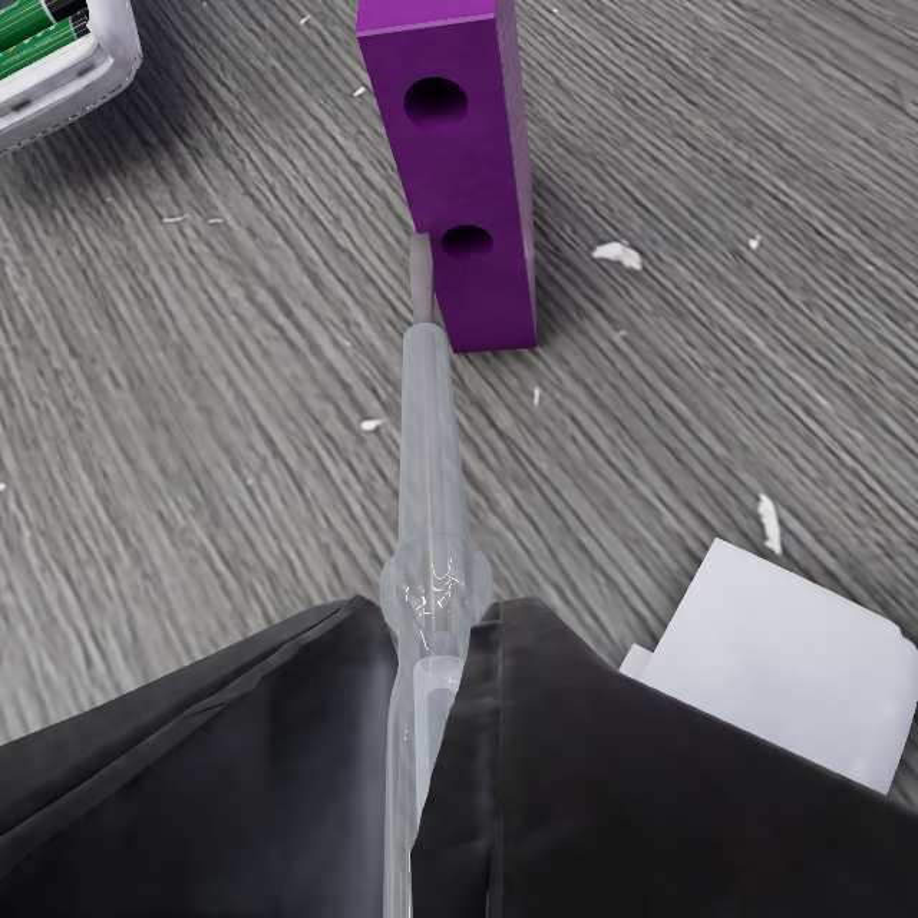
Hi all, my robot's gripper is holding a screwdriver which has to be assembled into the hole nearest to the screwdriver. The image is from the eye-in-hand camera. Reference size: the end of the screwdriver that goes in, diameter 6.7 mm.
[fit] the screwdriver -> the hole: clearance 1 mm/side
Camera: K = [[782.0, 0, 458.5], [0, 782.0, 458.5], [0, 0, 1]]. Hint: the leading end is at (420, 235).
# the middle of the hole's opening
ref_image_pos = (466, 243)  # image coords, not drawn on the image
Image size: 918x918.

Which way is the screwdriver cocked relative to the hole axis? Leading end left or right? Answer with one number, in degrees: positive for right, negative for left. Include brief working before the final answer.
Leading end at (420, 235)
50 mm back along its center line: (432, 492)
If it were straight, that would be at (406, 529)
The difference has a component of 26.3 px right
At about 7.82 px/mm, that's 26.3 / 7.82 = 3.4 mm
Its back end leans asin(3.4 / 50) = 4° that way, so its leading end points left
So: -4
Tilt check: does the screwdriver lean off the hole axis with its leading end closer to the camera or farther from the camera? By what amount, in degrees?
Farther, 12 deg
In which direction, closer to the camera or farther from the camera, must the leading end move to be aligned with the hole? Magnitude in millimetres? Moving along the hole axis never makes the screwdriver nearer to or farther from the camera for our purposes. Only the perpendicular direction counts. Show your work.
Leading end at (420, 235), hole at (466, 243)
Gap along the axis ≈ 0.9 mm
Pushed straight in, it lands at (420, 230)
Its miss has a component of 10.3 px closer to the camera
Scale that way ≈ 4.18 px/mm
Offset = 10.3 / 4.18 = 2.5 mm
So: Farther, 2.5 mm
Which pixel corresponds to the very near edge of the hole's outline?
(468, 225)
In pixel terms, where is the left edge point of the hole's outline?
(440, 242)
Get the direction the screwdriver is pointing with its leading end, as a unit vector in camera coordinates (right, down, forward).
[-0.06, -0.80, 0.60]
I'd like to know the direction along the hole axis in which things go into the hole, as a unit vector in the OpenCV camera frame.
[0.02, -0.91, 0.42]
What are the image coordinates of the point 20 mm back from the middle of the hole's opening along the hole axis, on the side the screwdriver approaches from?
(465, 346)
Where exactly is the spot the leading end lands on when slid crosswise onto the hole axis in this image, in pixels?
(466, 247)
